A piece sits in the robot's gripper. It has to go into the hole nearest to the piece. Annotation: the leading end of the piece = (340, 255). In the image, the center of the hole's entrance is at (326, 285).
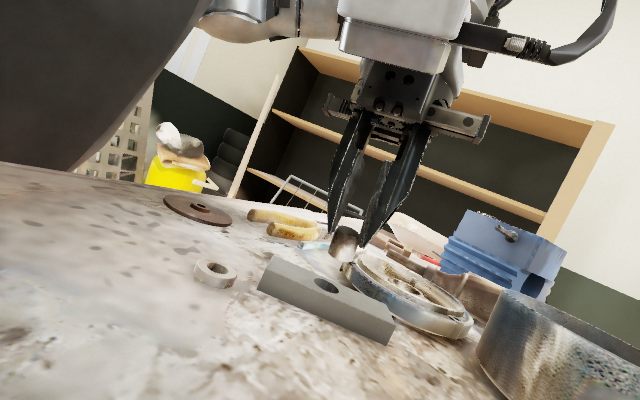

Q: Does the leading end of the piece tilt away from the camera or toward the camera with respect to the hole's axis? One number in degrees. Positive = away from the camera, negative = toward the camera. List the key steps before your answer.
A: If it were straight, the piece would be seen about 78° from end-on
It's seen about 68° from end-on
Its tail end leans 78 - 68 = 10° toward the camera, so its leading end points away from the camera
So: 10
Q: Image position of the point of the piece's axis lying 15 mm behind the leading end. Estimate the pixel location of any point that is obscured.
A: (348, 233)
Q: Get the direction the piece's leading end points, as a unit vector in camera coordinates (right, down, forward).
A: [-0.29, 0.93, 0.24]
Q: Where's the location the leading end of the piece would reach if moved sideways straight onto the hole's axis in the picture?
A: (340, 255)
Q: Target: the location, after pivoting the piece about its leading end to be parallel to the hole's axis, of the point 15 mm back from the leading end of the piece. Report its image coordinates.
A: (350, 233)
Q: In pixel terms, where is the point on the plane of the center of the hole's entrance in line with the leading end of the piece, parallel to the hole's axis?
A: (326, 285)
